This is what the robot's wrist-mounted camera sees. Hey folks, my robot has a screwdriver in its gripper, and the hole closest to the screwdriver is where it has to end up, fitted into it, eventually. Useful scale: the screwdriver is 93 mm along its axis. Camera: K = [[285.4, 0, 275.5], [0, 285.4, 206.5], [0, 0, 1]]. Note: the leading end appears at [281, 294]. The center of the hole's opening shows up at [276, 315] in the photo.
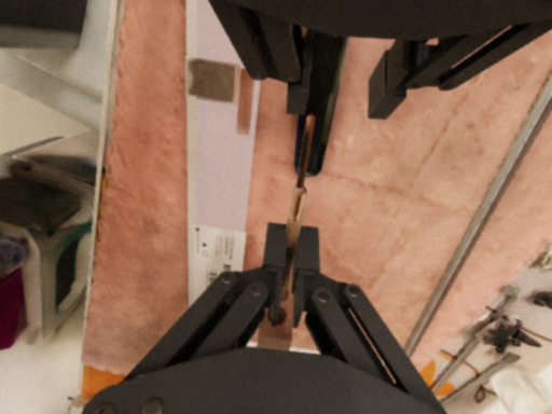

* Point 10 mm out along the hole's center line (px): [278, 306]
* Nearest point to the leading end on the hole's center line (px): [281, 288]
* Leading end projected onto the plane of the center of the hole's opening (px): [276, 320]

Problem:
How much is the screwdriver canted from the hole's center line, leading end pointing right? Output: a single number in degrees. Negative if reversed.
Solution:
0

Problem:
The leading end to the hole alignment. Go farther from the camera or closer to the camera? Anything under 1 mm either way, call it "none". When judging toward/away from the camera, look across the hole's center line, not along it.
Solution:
Farther
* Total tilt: 0°
